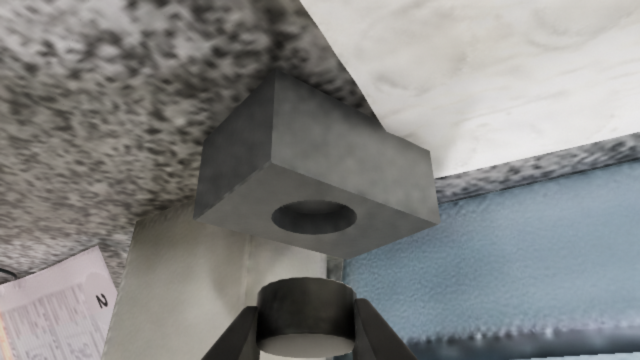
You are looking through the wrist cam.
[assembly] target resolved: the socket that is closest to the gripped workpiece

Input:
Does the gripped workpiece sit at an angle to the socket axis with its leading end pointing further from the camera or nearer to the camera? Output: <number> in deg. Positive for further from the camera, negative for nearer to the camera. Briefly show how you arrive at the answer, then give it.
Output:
If it were straight, the gripped workpiece would be seen about 76° from end-on
It's seen about 70° from end-on
Its tail end leans 76 - 70 = 6° nearer to the camera, so its leading end points further from the camera
So: +6

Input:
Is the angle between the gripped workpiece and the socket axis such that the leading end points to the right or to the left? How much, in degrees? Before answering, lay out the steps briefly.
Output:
Leading end at (307, 294)
10 mm back along its center line: (306, 334)
If it were straight, that would be at (306, 335)
The difference has a component of 0.3 px to the left
At about 4.08 px/mm, that's 0.3 / 4.08 = 0.1 mm
Its tail end leans asin(0.1 / 10) = 1° that way, so its leading end points to the right
So: right, 1°

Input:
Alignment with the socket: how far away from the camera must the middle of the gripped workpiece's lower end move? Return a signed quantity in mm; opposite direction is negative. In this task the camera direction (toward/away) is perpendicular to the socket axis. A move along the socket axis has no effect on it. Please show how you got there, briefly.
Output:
Leading end at (307, 294), socket at (314, 218)
Gap along the axis ≈ 28.5 mm
Pushed straight in, it lands at (307, 195)
Its miss has a component of 23.3 px nearer to the camera
Scale that way ≈ 1.4 px/mm
Offset = 23.3 / 1.4 = 16.6 mm
So: +16.6

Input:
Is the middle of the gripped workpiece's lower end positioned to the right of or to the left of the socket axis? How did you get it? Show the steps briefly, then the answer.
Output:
Leading end at (307, 294), socket at (314, 218)
Gap along the axis ≈ 28.5 mm
Pushed straight in, it lands at (307, 195)
Its miss has a component of 6.7 px to the left
Scale that way ≈ 3.29 px/mm
Offset = 6.7 / 3.29 = 2.0 mm
So: left
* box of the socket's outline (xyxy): [271, 199, 357, 234]
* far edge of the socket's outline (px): (314, 234)
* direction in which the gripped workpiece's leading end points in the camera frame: [0.00, -0.83, 0.56]
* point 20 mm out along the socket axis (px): (314, 280)
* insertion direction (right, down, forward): [-0.01, -0.88, 0.48]
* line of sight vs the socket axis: 66°
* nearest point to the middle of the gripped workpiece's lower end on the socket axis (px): (314, 309)
